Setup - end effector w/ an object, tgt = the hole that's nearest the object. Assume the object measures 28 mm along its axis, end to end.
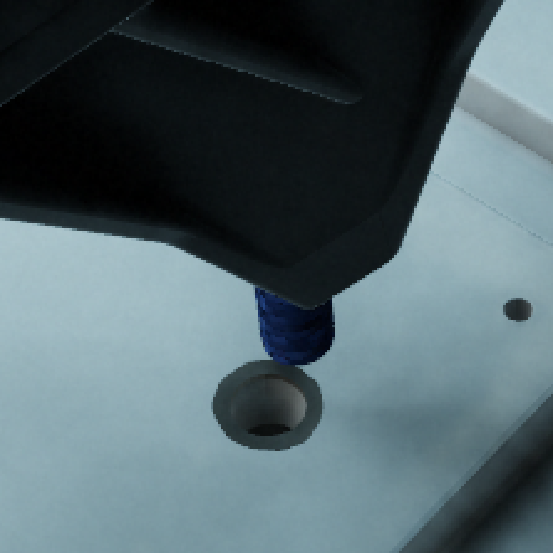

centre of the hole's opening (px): (268, 405)
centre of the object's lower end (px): (298, 335)
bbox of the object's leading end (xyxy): [260, 305, 335, 366]
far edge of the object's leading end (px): (296, 305)
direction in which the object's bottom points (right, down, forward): [0.11, 0.54, 0.83]
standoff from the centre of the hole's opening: 12.3 mm
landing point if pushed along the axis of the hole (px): (300, 400)
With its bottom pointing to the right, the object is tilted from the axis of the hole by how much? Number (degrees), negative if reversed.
3
